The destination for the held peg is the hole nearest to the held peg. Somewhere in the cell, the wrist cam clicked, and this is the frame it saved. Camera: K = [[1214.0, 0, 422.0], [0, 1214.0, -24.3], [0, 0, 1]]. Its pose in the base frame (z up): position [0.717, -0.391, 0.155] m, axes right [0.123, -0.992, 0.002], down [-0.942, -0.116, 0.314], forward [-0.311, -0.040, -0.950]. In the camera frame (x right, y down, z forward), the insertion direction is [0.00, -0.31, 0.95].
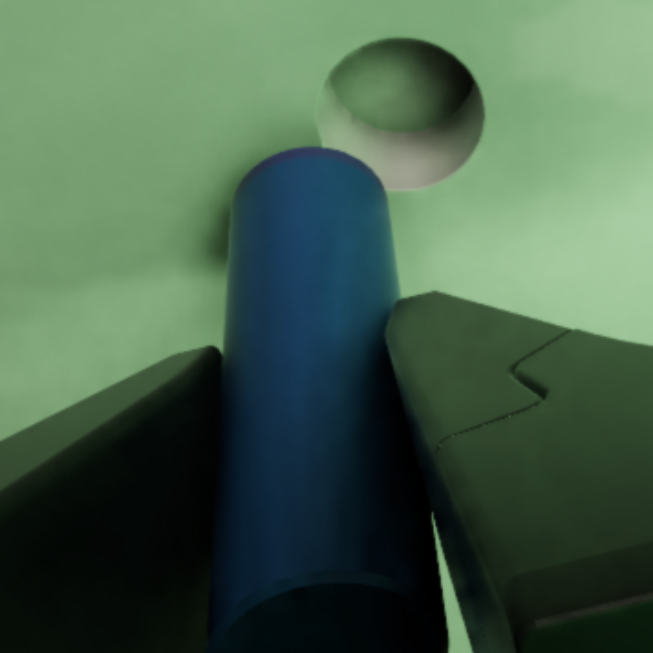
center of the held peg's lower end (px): (310, 210)
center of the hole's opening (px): (400, 116)
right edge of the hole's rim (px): (482, 125)
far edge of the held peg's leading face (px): (303, 273)
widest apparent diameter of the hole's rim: 164 px
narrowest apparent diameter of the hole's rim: 151 px
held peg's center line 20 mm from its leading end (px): (314, 346)
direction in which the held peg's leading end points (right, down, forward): [-0.10, -0.42, 0.90]
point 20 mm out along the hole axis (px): (396, 214)
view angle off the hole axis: 25 deg
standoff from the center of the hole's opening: 2.2 mm
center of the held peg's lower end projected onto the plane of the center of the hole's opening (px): (311, 199)
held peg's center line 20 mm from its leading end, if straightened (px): (290, 324)
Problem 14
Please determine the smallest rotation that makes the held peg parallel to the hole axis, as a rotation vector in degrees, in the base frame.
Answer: [-7, 6, 0]
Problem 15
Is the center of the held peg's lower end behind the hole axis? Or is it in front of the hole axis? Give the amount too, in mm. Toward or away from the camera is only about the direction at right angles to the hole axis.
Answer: 10.5 mm behind
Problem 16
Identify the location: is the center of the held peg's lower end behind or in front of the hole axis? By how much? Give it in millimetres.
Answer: 10.5 mm behind
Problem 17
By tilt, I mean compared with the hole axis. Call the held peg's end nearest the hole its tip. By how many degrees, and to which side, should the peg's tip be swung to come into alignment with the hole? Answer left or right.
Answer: 7 degrees, right
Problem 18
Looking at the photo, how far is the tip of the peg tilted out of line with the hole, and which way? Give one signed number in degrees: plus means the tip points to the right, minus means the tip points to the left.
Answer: -7°
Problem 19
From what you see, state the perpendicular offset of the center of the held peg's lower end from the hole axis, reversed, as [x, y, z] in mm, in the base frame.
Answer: [10.6, -8.0, 0.0]
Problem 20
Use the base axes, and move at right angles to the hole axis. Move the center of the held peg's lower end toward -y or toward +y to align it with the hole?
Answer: -y
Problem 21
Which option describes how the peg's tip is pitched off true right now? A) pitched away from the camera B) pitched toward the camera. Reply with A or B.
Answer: B
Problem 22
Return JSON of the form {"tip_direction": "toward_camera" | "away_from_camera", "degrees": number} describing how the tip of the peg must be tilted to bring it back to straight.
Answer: {"tip_direction": "away_from_camera", "degrees": 6}
